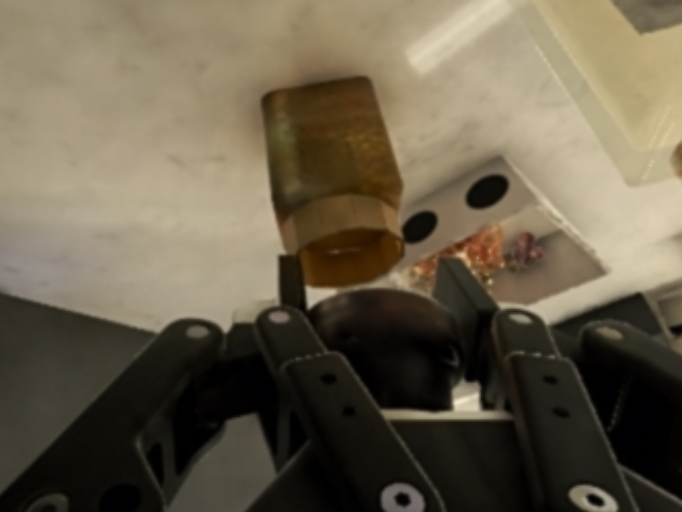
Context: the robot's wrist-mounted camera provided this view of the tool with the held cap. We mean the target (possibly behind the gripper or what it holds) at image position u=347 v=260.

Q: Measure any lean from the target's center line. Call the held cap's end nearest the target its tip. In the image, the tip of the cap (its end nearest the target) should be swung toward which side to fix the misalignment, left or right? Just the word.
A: left

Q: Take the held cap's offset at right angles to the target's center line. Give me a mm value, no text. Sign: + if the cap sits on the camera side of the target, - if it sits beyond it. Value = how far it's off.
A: 5.0

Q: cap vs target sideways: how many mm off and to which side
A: 3.4 mm, right

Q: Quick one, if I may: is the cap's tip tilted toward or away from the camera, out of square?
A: Away

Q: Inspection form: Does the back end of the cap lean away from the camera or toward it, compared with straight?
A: The back end leans 13° toward the camera.
